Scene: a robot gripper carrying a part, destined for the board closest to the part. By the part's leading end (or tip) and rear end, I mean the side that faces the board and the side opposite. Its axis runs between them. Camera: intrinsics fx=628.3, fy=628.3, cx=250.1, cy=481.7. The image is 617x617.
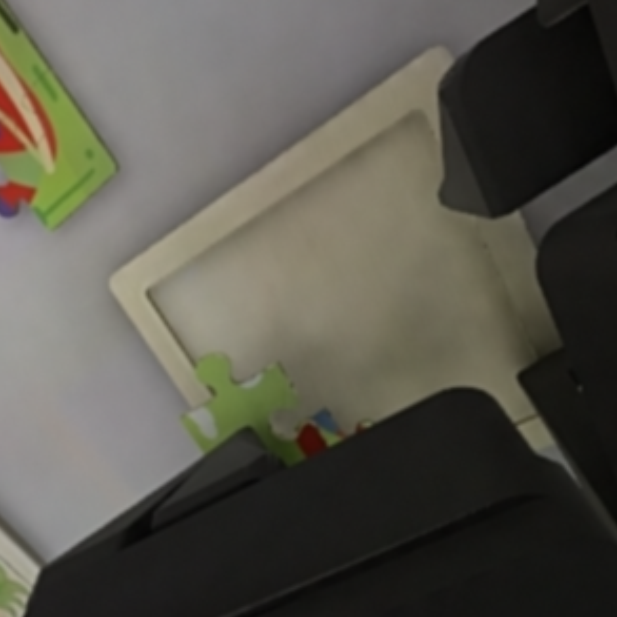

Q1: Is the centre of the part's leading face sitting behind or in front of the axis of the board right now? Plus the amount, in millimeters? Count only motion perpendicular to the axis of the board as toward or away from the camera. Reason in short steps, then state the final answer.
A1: Leading end at (258, 434), board at (347, 344)
Gap along the axis ≈ 36.0 mm
Pushed straight on, it lands at (282, 385)
Its miss has a component of 60.7 px away from the viewer
Scale that way ≈ 3.2 px/mm
Offset = 60.7 / 3.2 = 19.0 mm
=> 19.0 mm behind

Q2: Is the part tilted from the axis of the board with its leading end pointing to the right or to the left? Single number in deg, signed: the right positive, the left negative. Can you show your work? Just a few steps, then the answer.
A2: Leading end at (258, 434)
10 mm back along its center line: (255, 451)
If it were straight, that would be at (250, 452)
The difference has a component of 4.8 px to the right
At about 4.07 px/mm, that's 4.8 / 4.07 = 1.2 mm
Its rear end leans asin(1.2 / 10) = 7° that way, so its leading end points to the left
=> -7

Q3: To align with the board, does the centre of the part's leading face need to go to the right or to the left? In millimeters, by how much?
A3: 14.0 mm right
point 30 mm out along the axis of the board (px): (338, 381)
